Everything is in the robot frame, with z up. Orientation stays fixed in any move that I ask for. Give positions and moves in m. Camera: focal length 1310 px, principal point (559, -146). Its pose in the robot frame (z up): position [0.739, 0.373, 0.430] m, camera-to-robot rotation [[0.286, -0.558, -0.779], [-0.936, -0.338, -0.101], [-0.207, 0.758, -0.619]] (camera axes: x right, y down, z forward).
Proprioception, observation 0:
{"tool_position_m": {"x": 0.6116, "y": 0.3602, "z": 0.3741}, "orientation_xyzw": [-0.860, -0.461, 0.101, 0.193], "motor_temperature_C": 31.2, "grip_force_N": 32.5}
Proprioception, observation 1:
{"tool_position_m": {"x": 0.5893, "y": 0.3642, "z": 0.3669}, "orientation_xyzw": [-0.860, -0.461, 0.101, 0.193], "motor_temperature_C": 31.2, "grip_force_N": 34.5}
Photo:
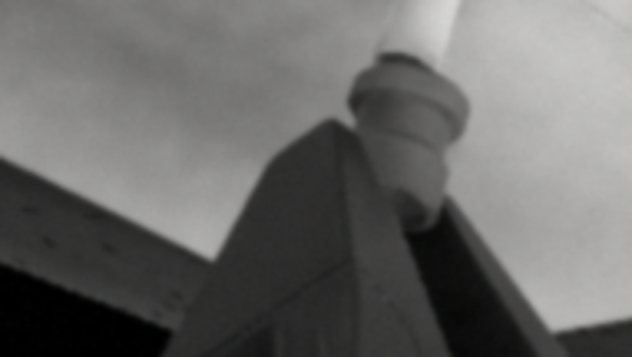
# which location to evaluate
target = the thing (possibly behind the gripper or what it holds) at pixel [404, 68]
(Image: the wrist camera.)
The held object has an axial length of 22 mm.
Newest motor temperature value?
31.2 C
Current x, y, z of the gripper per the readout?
{"x": 0.5893, "y": 0.3642, "z": 0.3669}
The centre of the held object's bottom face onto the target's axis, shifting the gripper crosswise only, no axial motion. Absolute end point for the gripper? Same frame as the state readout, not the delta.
{"x": 0.5873, "y": 0.3660, "z": 0.3669}
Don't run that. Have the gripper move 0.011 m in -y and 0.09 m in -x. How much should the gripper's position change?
{"x": -0.0900, "y": -0.0110, "z": 0.0000}
